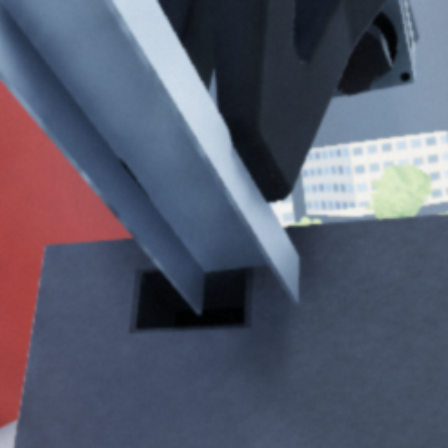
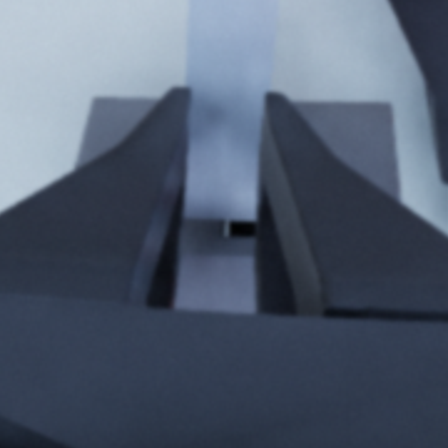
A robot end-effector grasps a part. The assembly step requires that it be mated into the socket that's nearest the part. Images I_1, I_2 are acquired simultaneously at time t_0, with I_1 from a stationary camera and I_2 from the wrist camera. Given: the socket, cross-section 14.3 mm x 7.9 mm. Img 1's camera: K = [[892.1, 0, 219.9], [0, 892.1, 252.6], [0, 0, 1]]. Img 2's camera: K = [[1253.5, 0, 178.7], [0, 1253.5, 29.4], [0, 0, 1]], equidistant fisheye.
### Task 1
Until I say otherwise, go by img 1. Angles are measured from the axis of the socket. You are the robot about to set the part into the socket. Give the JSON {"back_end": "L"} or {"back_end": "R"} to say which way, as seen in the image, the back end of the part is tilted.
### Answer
{"back_end": "L"}
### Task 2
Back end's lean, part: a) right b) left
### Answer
b
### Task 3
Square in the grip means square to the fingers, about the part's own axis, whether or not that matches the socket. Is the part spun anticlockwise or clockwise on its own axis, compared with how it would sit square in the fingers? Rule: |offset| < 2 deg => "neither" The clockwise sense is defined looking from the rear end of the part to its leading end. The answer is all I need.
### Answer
neither
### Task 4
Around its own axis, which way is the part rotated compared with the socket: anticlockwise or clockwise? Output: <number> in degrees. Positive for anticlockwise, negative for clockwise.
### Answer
+1
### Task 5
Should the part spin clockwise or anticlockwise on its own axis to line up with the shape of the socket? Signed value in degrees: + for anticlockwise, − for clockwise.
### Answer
-1
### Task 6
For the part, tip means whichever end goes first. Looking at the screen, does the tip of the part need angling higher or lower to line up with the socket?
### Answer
Higher
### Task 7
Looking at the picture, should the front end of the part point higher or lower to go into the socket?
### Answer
higher
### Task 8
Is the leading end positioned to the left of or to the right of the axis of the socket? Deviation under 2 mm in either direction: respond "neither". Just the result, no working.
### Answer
right
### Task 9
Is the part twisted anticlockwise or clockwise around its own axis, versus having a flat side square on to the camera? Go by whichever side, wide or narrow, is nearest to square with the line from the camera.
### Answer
clockwise
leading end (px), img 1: (248, 285)
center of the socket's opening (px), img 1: (191, 297)
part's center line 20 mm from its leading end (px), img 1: (188, 198)
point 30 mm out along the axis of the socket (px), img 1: (97, 184)
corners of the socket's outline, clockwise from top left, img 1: (141, 272), (246, 265), (243, 324), (135, 329)
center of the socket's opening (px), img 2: (269, 221)
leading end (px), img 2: (219, 206)
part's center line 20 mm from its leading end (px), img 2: (226, 110)
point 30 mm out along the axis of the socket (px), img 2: (272, 65)
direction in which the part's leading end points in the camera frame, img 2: [-0.03, 0.83, 0.56]
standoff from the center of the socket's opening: 2.9 mm
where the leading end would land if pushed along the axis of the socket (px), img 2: (219, 220)
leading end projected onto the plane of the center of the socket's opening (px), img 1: (254, 294)
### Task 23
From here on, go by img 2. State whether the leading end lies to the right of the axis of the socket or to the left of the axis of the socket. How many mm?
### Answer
8.3 mm left
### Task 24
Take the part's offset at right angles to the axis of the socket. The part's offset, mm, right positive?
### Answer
-8.3 mm
